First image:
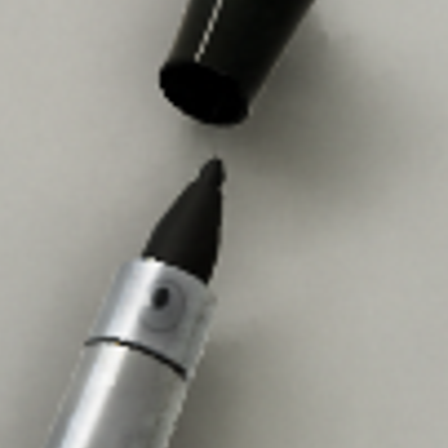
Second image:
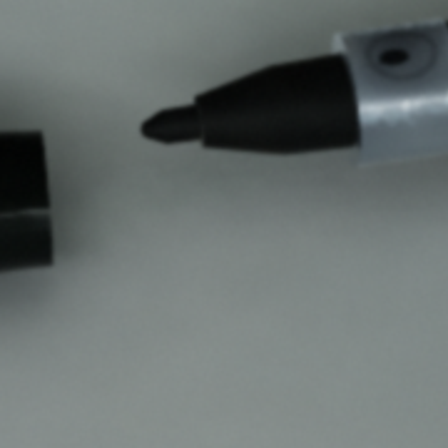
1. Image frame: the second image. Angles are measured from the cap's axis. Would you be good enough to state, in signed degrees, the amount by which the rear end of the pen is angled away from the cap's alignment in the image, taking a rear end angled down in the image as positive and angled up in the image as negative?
-4°
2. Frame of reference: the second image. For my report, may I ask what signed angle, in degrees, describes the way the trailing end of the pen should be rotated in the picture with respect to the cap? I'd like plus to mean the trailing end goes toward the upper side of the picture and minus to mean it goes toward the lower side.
-4°
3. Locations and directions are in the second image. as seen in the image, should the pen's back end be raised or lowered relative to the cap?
it should be lowered.
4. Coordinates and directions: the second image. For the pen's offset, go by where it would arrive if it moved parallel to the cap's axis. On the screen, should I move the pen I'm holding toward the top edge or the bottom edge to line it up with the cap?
bottom
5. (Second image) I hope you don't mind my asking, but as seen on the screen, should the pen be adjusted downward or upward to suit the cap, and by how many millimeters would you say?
Downward, 6.9 mm
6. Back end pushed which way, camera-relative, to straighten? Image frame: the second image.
Toward the camera.
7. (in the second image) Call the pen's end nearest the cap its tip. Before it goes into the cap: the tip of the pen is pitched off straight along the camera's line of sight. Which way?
Toward the lens
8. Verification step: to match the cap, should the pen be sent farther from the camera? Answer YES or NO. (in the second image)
NO
